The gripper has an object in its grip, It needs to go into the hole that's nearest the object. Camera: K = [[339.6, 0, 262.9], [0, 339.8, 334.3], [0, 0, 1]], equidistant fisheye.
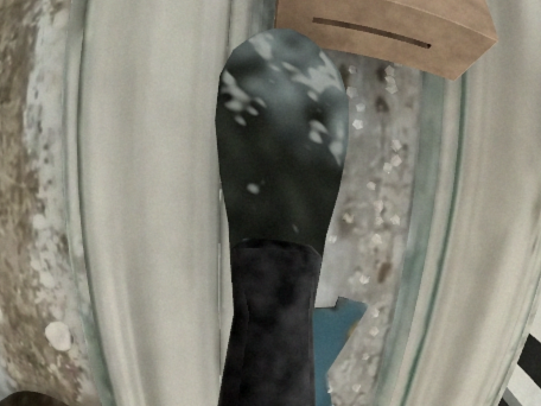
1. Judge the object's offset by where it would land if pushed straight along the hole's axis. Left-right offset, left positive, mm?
29.4 mm
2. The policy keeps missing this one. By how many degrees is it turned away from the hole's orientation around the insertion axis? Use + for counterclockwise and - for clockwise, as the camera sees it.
-11°
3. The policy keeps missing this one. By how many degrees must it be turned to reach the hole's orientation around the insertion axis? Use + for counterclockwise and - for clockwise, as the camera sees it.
11°
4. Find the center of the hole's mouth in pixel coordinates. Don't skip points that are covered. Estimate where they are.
(374,31)
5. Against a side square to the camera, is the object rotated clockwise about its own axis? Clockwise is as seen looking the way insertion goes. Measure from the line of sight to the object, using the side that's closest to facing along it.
yes
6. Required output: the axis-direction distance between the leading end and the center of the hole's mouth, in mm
3.4 mm
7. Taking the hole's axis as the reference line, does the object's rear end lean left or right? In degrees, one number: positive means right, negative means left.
0
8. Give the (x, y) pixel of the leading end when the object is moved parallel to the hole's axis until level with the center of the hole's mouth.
(290,23)
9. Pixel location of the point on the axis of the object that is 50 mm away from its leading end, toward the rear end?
(283,144)
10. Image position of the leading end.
(289,29)
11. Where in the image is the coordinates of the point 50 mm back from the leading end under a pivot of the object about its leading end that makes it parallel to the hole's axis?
(283,148)
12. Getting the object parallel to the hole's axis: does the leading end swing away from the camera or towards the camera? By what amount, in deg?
towards, 3°
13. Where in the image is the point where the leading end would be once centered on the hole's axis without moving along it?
(374,37)
